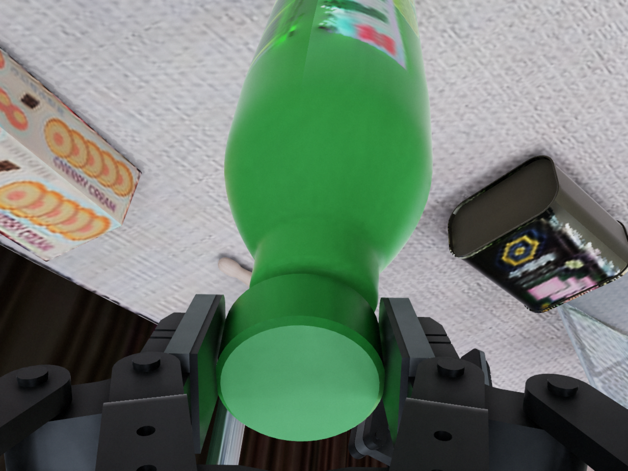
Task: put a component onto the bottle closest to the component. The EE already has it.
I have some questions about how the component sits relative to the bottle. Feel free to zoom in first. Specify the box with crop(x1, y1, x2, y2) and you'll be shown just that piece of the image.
crop(210, 200, 440, 430)
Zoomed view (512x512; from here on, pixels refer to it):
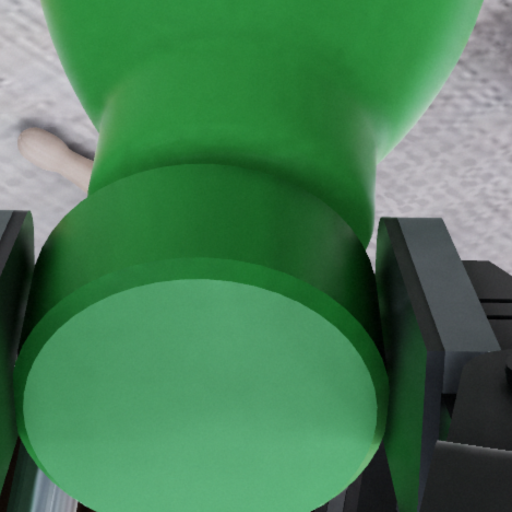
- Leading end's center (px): [204, 306]
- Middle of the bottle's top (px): [228, 231]
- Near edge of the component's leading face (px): [217, 164]
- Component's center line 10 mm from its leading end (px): [201, 366]
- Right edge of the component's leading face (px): [375, 320]
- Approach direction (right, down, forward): [0.09, -0.73, 0.67]
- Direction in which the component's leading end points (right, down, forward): [0.01, -0.52, 0.85]
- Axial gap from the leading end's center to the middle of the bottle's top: 0.8 cm
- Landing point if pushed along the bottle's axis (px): [211, 250]

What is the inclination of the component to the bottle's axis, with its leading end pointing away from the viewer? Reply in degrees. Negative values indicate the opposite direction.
16

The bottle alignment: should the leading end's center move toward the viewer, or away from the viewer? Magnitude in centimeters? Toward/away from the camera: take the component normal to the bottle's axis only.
0.4 cm toward

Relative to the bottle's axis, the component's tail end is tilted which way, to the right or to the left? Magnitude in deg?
3° right

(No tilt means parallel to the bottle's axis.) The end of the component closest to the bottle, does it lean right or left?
It leans left.
